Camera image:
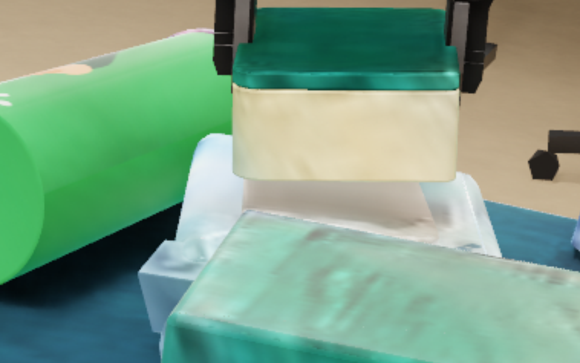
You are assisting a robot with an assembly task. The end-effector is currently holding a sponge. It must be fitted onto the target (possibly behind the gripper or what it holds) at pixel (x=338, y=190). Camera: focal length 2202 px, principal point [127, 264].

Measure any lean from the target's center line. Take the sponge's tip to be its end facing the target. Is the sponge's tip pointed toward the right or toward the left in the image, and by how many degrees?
Toward the right, 7°
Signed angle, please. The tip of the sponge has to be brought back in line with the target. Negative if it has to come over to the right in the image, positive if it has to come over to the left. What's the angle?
7°
